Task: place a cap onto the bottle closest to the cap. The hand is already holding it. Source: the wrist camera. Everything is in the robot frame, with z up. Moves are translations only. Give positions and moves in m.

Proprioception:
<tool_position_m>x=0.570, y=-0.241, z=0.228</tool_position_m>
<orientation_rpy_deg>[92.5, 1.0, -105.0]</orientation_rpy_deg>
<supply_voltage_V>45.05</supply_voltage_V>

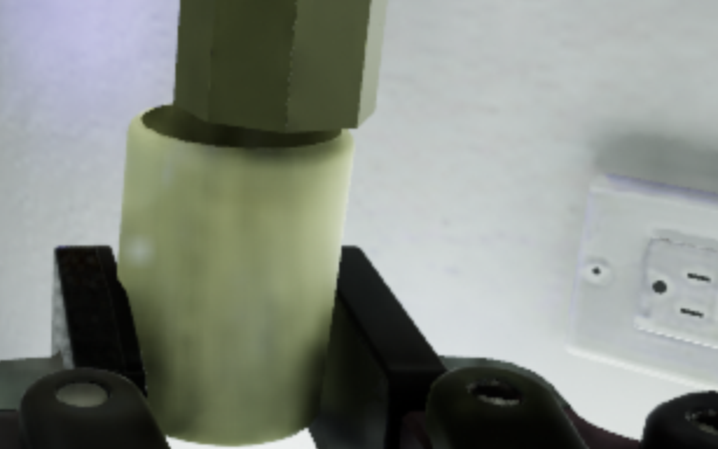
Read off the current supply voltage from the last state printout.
45.05 V
